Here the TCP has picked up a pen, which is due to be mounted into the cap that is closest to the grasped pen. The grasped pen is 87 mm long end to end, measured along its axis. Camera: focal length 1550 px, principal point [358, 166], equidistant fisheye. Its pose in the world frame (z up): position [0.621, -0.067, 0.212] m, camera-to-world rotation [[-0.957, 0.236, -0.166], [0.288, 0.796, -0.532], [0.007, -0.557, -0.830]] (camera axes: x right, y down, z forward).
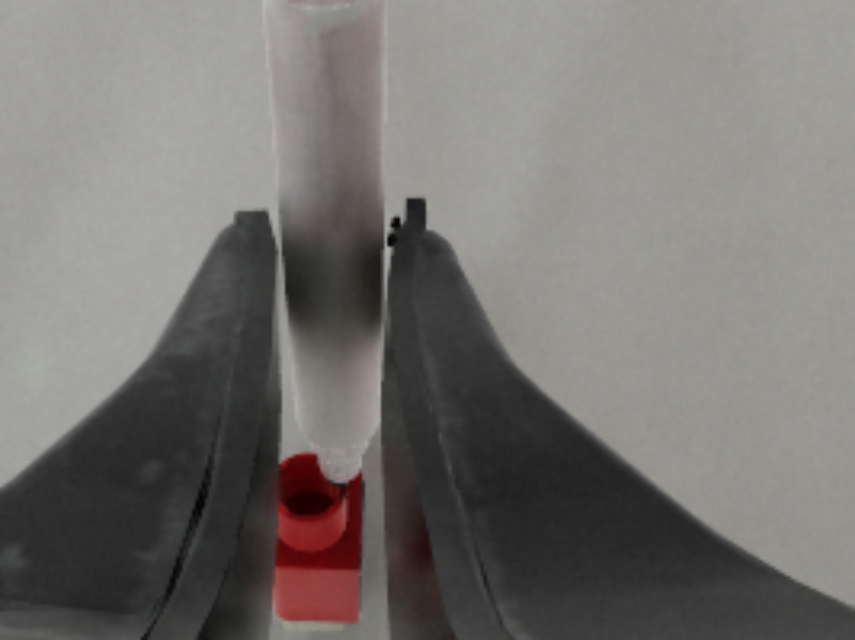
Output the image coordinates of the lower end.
[340, 479]

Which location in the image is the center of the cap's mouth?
[307, 486]

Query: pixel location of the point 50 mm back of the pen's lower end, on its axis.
[331, 223]

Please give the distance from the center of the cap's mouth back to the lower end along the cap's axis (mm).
1.1 mm

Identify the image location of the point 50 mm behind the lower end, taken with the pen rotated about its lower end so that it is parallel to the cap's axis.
[338, 264]

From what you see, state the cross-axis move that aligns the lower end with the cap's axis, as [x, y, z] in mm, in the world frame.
[3.8, -0.6, 0.0]

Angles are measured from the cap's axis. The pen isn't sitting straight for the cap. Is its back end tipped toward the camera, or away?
Away

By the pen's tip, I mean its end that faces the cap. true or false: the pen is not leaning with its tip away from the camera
true

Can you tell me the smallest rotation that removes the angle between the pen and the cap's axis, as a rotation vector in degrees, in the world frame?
[-5, 1, 0]

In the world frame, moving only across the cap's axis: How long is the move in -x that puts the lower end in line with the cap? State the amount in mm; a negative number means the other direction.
-3.8

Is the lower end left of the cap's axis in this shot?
no

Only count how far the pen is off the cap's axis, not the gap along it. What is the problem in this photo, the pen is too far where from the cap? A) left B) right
B
